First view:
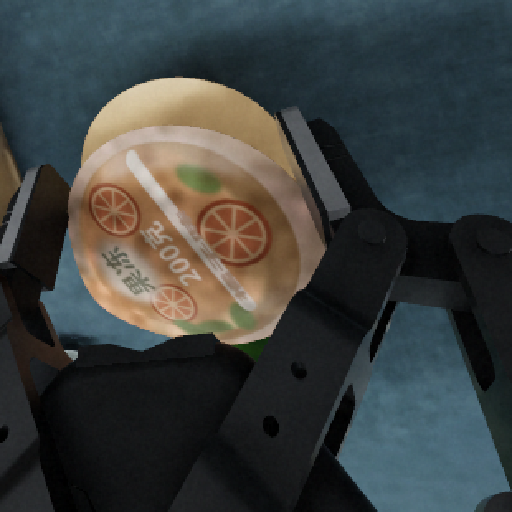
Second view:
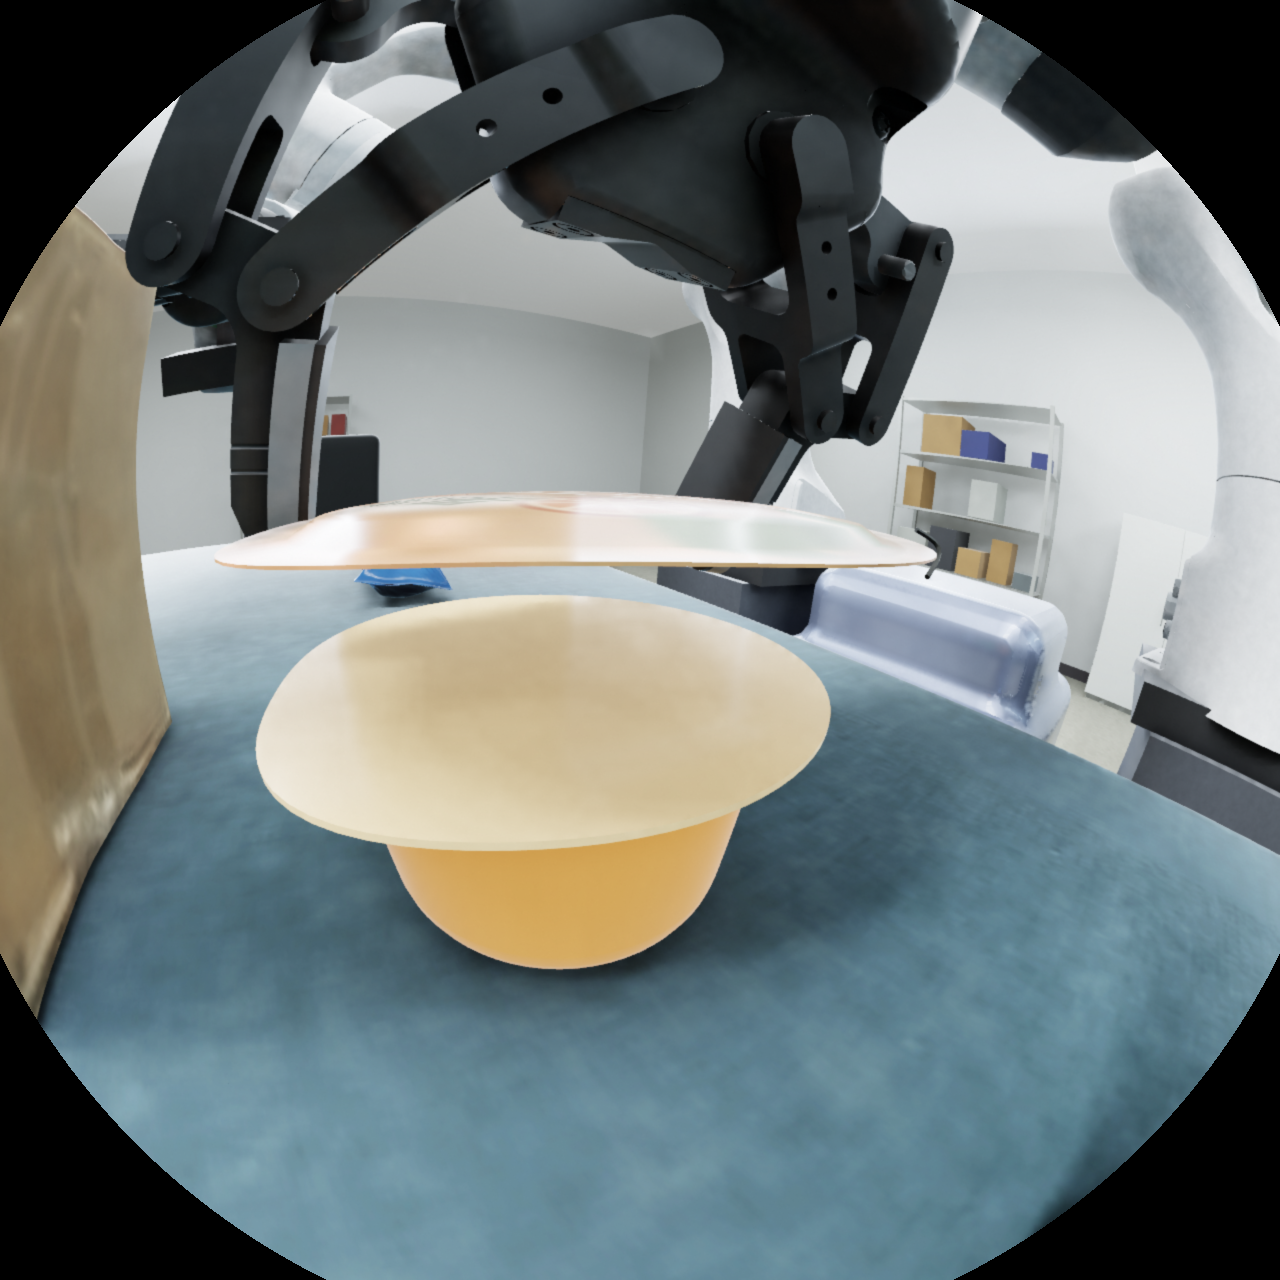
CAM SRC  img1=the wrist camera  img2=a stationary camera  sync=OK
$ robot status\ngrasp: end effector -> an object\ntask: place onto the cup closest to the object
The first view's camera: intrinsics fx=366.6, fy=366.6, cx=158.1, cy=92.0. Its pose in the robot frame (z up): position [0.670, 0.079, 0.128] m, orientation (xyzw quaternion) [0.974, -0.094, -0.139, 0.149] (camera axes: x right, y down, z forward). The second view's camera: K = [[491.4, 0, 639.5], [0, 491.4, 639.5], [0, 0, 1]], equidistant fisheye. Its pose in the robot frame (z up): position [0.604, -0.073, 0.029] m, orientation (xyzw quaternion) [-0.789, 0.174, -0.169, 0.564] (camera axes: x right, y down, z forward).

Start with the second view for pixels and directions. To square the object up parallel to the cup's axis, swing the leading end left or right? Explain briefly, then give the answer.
Leading end at x=588, y=513
10 mm back along its center line: x=590, y=442
If it were straight, that would be at x=592, y=442
The difference has a component of 1.9 px left
At about 7.25 px/mm, that's 1.9 / 7.25 = 0.3 mm
Its back end leans asin(0.3 / 10) = 2° that way, so its leading end points right
Answer: left

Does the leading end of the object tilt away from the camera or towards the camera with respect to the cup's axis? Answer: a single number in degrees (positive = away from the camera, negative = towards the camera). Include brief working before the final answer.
Leading end at x=588, y=513
10 mm back along its center line: x=590, y=442
If it were straight, that would be at x=592, y=442
The difference has a component of 0.0 px towards the camera
At about 0.66 px/mm, that's 0.0 / 0.66 = 0.0 mm
Its back end leans asin(0.0 / 10) = 0° that way
Answer: 0

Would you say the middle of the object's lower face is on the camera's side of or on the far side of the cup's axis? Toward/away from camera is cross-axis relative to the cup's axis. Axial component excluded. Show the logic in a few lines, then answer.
The second view: leading end at x=588, y=513, cup at x=546, y=660
The first view: leading end at x=179, y=248, cup at x=179, y=189
Let g be the gap along the axis, d the offset away from the second view's camera, and s the offset to the right in the second view
s ≈ 5.5 mm
In the second view it looks 20.5 mm out along the axis: 0.94 g + 0.35 d - 0.01 s = 20.5
In the first view it looks 19.3 mm out along the axis: 0.58 g - 0.81 d - 0.12 s = 19.3
Solving: g = 24.5 mm, d = -7.1 mm
Answer: camera's side

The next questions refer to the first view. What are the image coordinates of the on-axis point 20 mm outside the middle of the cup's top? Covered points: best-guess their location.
x=169, y=220

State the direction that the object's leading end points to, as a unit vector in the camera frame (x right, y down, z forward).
[0.27, -0.31, 0.91]

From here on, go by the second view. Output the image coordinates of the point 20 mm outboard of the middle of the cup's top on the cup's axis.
x=549, y=539

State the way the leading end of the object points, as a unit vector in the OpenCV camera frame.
[-0.05, 0.95, 0.31]

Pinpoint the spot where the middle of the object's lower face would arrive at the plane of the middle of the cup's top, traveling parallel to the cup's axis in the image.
x=581, y=677

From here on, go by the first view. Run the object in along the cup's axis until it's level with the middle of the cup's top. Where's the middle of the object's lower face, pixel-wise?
x=190, y=206
